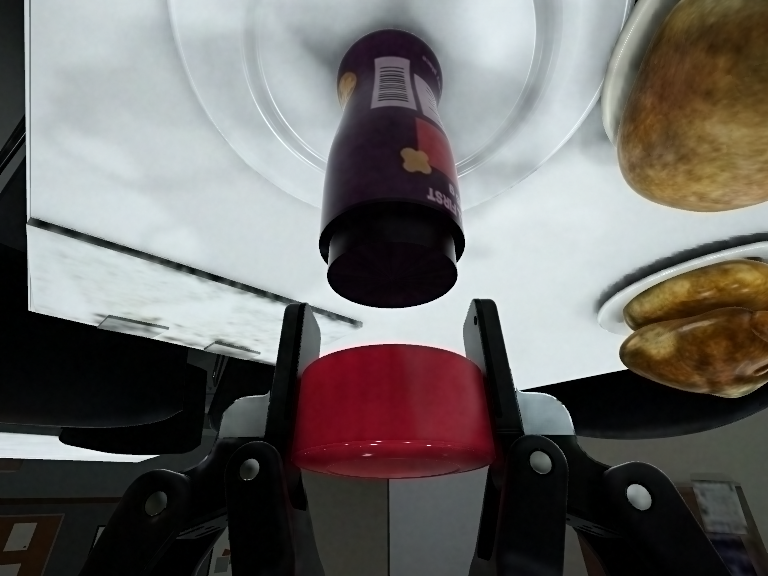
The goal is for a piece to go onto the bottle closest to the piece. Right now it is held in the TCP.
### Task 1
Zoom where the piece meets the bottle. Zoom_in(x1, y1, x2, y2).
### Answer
zoom_in(220, 220, 550, 550)
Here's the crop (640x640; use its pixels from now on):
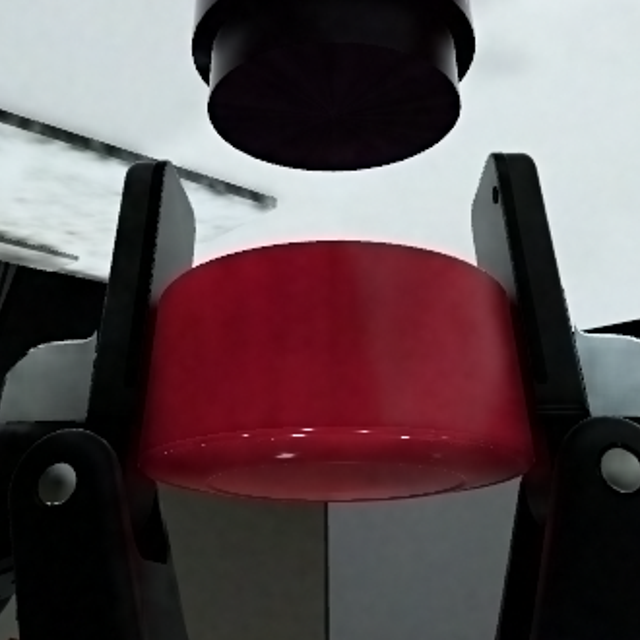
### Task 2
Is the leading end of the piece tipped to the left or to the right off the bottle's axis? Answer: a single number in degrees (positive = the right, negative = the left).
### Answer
0
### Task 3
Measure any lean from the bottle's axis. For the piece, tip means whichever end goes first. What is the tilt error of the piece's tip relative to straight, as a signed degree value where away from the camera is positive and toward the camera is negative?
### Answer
+5°
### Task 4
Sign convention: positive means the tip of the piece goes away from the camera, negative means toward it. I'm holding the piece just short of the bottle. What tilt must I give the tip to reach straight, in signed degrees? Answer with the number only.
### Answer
-5
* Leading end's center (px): (332, 313)
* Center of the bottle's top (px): (333, 116)
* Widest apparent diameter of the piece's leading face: 348 px
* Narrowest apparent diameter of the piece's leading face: 125 px
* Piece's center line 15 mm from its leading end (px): (334, 423)
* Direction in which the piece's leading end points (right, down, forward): [0.00, -0.83, 0.56]
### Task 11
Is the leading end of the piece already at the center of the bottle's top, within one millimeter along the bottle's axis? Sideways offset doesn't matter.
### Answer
No
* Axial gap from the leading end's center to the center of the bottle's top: 3.30 cm
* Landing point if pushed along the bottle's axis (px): (330, 117)
